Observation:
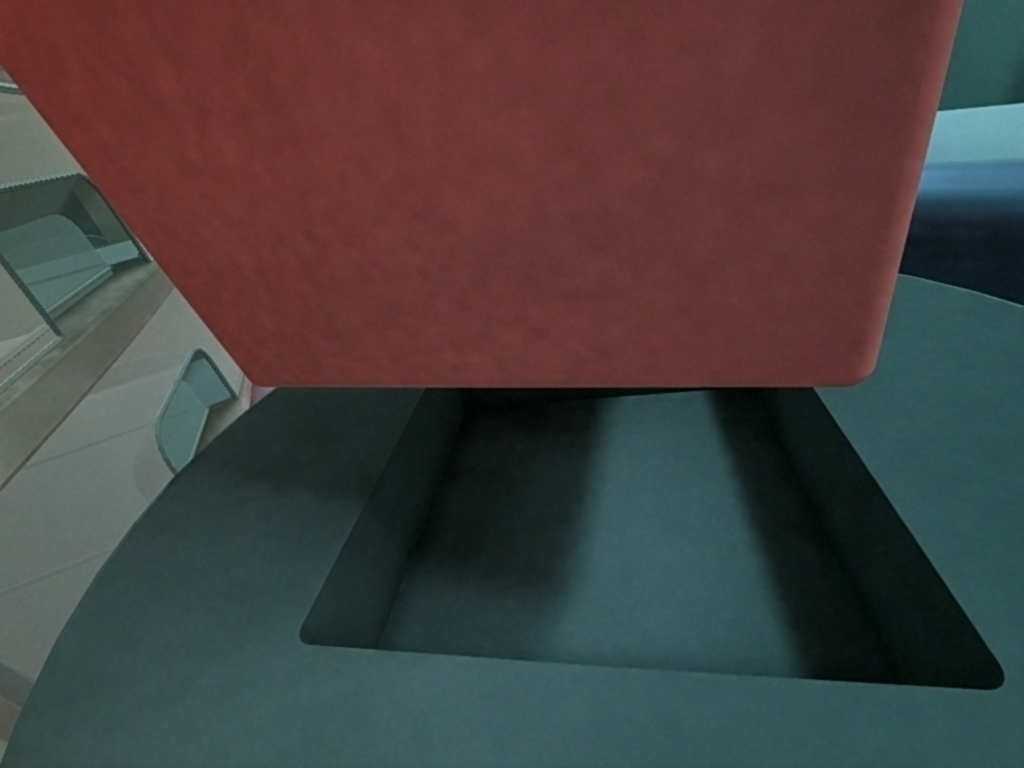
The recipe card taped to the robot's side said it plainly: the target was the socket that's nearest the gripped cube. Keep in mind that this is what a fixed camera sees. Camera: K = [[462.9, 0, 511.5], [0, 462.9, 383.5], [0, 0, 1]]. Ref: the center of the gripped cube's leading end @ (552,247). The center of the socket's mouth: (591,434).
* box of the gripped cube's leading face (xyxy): [247, 137, 876, 395]
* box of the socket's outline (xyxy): [289, 312, 1017, 691]
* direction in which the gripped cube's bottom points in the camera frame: [0.27, 0.76, 0.59]
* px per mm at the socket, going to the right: 5.8
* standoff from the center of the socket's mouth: 30.1 mm
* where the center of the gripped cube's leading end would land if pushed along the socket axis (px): (575,400)

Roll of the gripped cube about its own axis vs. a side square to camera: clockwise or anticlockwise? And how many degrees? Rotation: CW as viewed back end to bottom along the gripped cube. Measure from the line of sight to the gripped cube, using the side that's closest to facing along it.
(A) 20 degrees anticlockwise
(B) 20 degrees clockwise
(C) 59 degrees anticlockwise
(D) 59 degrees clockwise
B

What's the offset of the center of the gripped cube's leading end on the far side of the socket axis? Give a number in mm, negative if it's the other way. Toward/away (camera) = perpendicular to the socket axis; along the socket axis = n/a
10.6

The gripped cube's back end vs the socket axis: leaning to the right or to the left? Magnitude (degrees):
4 degrees left

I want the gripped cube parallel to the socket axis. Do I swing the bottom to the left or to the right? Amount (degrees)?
4 degrees left

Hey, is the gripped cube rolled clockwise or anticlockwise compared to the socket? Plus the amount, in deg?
11 degrees clockwise

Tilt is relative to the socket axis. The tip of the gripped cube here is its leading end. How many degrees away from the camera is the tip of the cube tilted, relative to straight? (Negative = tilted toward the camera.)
4°

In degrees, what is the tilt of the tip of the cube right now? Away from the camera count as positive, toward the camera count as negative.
+4°
